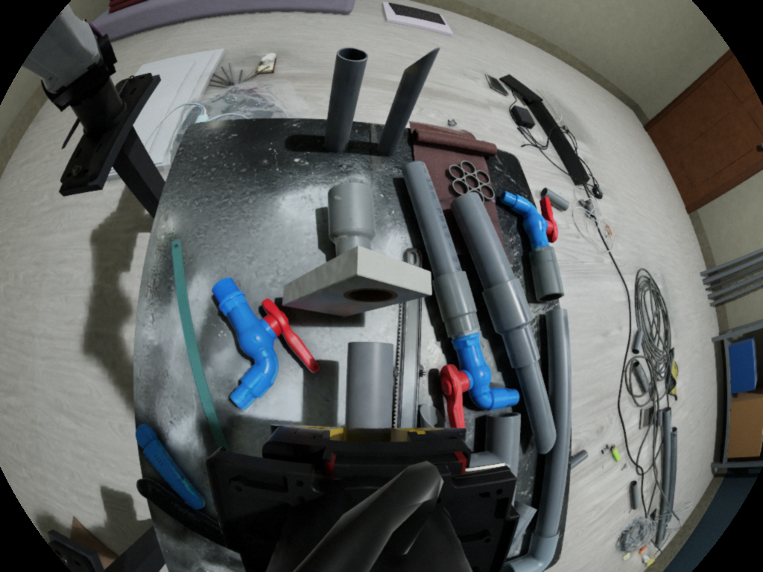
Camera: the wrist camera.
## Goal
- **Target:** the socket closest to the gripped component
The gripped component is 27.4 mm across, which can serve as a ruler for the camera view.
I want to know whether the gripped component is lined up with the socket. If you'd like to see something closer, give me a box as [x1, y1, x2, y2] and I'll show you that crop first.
[270, 240, 510, 480]
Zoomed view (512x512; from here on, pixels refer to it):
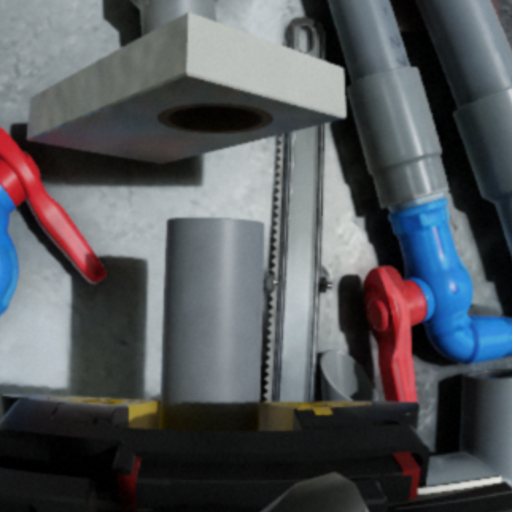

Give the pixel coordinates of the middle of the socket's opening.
[215, 119]

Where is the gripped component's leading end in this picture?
[215, 221]

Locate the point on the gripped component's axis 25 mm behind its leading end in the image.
[212, 310]

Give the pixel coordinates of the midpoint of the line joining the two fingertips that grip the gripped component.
[208, 422]

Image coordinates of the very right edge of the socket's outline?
[262, 120]

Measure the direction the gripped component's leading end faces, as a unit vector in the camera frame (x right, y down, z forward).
[0.03, -0.96, 0.28]

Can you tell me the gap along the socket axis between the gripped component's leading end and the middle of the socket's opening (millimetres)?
31 mm

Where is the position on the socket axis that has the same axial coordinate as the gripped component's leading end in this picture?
[214, 222]

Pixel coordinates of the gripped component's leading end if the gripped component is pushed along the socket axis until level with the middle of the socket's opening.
[216, 116]

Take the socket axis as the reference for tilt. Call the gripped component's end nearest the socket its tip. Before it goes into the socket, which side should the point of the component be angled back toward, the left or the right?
It should be angled back toward the left.

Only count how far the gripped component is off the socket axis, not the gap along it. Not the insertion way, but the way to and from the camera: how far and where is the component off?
3 mm too close to the camera

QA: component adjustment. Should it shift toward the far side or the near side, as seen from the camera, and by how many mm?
Far side, 3 mm
